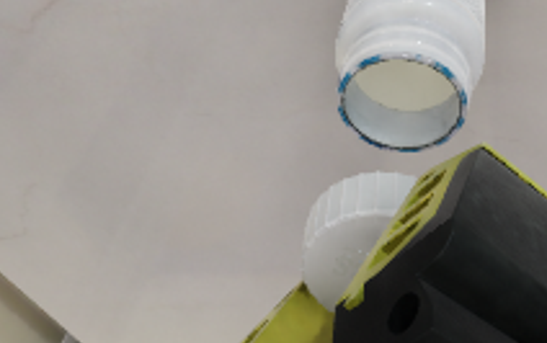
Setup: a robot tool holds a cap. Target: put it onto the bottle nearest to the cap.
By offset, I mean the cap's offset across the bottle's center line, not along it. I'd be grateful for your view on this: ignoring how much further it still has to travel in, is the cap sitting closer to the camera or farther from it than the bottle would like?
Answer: farther
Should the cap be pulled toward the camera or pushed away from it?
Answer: pulled
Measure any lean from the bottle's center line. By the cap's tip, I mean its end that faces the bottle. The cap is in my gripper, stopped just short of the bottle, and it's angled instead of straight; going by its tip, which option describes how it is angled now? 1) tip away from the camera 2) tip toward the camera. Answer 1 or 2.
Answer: 1
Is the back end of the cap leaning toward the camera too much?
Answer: Yes
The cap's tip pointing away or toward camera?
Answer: away
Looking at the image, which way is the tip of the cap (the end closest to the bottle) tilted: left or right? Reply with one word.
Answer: left
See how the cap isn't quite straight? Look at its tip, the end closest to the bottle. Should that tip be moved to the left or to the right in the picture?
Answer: Right
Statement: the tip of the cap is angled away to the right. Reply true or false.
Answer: false
